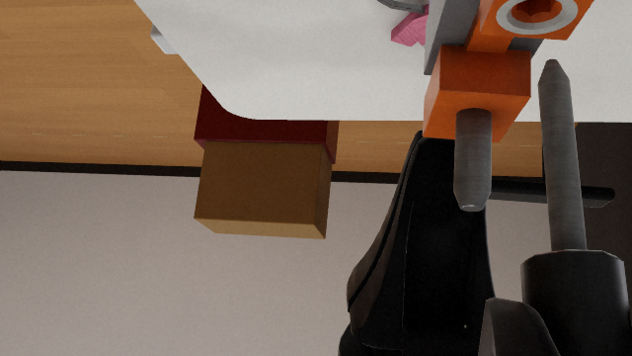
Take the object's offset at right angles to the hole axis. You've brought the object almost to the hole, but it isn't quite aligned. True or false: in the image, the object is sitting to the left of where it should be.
False
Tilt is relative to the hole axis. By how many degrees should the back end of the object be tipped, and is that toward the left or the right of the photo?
4°, toward the left.
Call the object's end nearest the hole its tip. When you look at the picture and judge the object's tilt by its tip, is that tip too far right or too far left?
The tip is too far left.
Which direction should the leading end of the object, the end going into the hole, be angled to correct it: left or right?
right
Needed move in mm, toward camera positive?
7.3 mm
